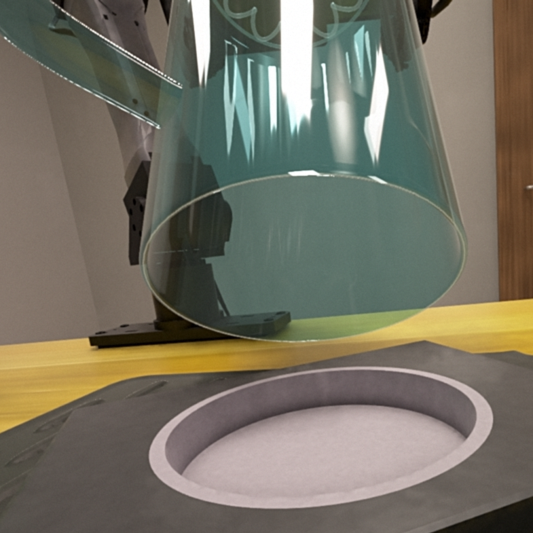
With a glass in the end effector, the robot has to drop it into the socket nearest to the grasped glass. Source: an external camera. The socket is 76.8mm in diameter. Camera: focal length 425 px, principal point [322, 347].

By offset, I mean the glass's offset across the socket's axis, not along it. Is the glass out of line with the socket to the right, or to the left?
right
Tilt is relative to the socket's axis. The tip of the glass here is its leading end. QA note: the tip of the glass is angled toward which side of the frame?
Left
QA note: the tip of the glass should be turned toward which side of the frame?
Right
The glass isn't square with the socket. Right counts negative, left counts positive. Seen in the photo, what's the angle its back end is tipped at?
-4°
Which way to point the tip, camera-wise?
Away from the camera.
